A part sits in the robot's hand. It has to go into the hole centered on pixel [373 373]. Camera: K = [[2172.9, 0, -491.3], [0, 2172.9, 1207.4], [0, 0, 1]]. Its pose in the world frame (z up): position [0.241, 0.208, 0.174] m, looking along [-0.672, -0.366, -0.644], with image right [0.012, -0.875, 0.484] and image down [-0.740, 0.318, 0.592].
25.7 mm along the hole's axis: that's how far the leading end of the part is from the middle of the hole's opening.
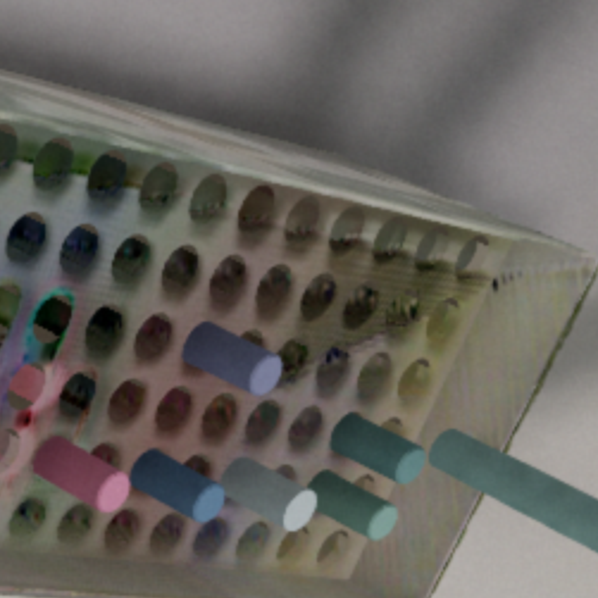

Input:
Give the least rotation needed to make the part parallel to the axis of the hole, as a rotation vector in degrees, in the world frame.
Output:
[1, 1, 0]
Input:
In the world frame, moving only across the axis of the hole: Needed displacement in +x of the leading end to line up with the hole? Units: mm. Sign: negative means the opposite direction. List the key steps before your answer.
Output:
Move down in the image ≈ -6.8 mm, along [-0.91, 0.42, 0.00]
Move away from the camera ≈ 2.5 mm, along [-0.42, -0.91, 0.00]
x: -6.8 × -0.91 + 2.5 × -0.42 = 5.1 mm
So: 5.1
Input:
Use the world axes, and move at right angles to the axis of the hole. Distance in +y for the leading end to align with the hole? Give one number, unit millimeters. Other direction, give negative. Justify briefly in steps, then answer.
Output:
Move down in the image ≈ -6.8 mm, along [-0.91, 0.42, 0.00]
Move away from the camera ≈ 2.5 mm, along [-0.42, -0.91, 0.00]
y: -6.8 × 0.42 + 2.5 × -0.91 = -5.1 mm
So: -5.1
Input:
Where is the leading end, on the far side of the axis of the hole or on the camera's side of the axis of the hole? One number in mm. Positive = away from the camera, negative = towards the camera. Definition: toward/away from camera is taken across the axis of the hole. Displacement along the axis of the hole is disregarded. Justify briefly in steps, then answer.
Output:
Leading end at (442, 446), hole at (373, 373)
Gap along the axis ≈ 25.7 mm
Pushed straight in, it lands at (348, 401)
Its miss has a component of 7.3 px towards the camera
Scale that way ≈ 2.89 px/mm
Offset = 7.3 / 2.89 = 2.5 mm
So: -2.5
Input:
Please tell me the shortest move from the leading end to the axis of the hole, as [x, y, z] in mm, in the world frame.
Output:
[5.1, -5.2, 0.0]
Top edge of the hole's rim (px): (385, 351)
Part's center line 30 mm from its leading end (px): (559, 506)
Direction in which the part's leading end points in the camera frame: [-0.47, -0.60, 0.64]
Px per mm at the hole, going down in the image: 5.4
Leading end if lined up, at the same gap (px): (468, 417)
